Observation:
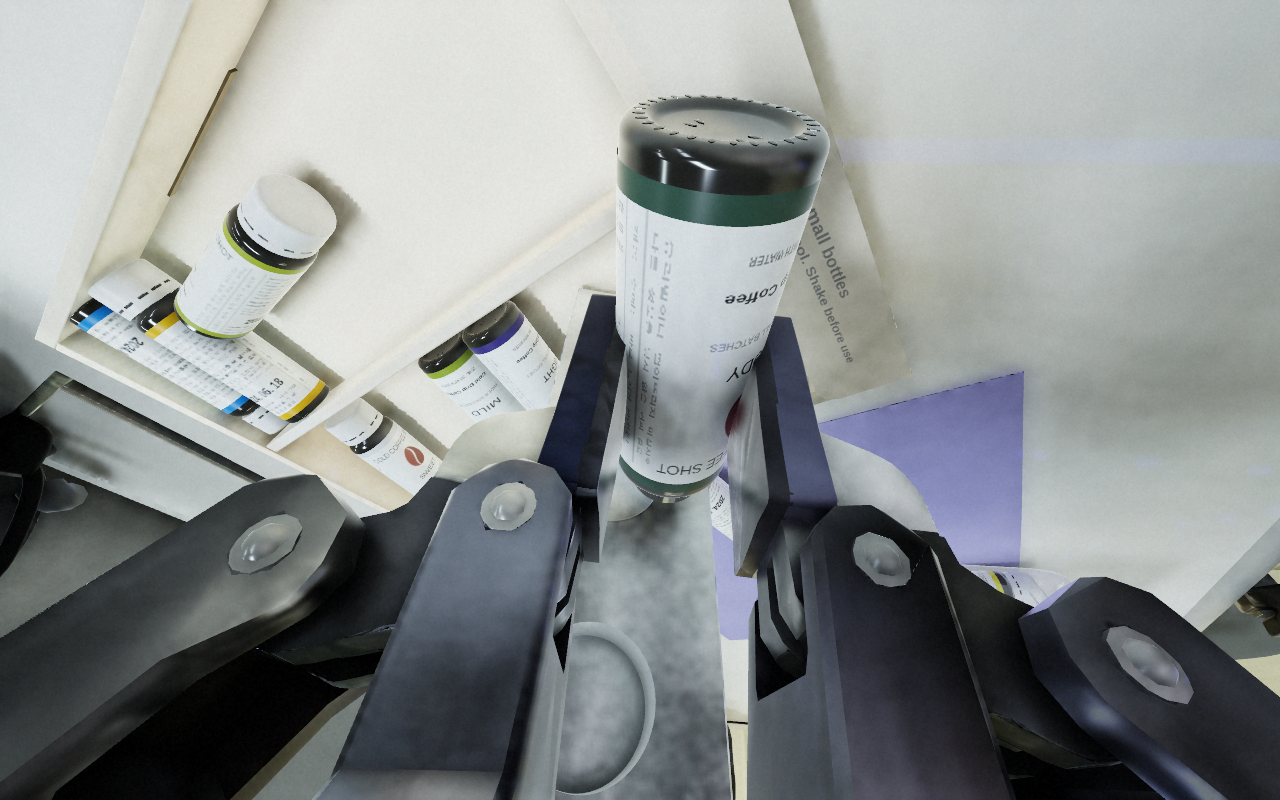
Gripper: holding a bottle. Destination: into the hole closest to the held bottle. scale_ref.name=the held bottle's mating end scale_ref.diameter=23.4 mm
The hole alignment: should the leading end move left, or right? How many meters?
left, 0.012 m
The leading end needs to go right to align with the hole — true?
no
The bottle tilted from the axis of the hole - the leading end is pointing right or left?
right
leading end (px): (666, 472)
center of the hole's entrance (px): (611, 474)
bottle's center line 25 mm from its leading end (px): (678, 398)
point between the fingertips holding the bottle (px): (684, 347)
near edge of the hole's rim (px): (595, 518)
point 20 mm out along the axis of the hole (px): (622, 423)
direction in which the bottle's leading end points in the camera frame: [-0.05, 0.68, 0.73]
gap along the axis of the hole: 0.007 m
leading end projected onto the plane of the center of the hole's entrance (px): (659, 487)
